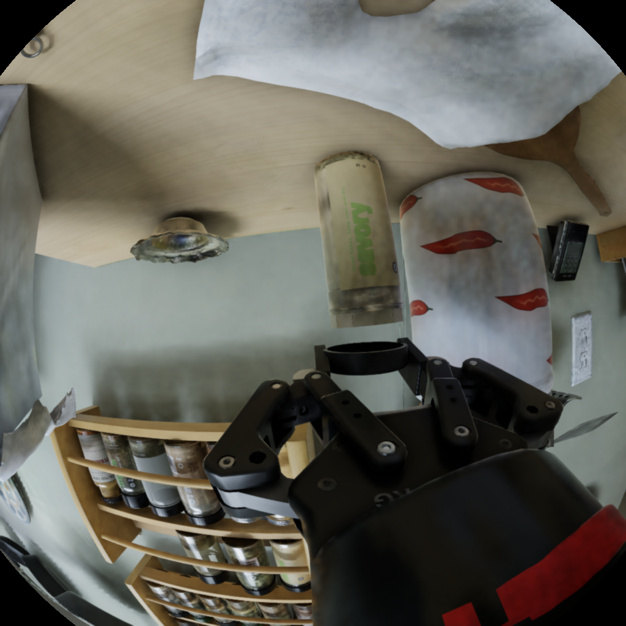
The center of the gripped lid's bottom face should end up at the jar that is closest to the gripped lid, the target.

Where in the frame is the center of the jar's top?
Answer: x=367, y=324

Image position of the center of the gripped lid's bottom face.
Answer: x=365, y=346

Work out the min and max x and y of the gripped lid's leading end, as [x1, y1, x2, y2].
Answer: [322, 341, 407, 353]

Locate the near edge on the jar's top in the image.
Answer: x=368, y=325

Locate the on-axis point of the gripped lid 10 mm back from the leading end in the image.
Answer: x=365, y=363

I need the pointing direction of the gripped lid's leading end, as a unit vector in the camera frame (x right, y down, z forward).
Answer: [-0.06, -1.00, 0.01]

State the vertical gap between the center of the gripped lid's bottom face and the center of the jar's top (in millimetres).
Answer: 12.8

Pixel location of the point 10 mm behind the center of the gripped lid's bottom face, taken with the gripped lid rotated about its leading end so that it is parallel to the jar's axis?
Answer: x=366, y=363

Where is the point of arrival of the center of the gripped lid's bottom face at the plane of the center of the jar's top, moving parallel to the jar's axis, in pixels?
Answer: x=363, y=325

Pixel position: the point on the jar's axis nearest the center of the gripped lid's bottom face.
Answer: x=369, y=345

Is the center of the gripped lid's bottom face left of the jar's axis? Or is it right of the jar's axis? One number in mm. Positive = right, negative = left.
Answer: -2.6

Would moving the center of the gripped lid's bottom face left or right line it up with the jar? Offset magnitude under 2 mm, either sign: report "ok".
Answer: right
